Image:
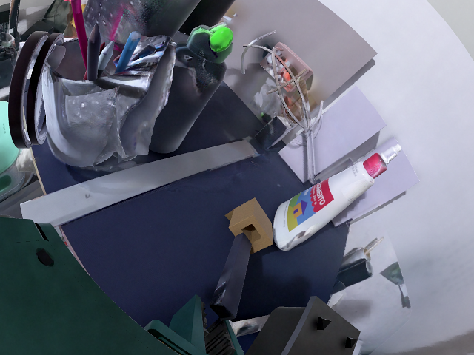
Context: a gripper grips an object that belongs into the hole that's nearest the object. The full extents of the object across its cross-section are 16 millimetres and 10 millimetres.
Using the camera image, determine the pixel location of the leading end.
(243, 240)
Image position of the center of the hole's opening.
(251, 233)
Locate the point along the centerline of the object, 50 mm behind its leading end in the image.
(234, 272)
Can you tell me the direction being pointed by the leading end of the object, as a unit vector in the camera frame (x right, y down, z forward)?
[0.17, -0.22, 0.96]
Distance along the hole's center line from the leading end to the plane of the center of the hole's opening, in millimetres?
1.7 mm
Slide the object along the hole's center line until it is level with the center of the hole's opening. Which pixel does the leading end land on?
(243, 239)
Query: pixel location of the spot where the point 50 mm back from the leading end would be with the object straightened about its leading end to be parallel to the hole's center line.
(238, 275)
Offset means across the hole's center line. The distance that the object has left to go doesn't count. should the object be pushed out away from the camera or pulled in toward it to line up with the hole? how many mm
pulled in toward the camera, 7.5 mm
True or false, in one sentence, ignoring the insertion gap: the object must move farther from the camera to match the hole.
False, it must not move farther from the camera.
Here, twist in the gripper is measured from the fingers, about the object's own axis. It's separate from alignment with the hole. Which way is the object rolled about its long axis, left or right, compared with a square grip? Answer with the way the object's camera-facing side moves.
right
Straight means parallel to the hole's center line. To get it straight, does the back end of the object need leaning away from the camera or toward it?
Away from the camera
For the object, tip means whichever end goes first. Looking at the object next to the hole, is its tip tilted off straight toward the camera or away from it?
Its tip is tilted off away from the camera.
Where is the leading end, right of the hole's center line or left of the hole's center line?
left
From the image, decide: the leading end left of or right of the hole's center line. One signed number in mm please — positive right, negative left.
-6.6
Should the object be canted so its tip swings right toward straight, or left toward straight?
Left
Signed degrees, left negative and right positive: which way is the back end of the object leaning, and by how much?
-3.4°
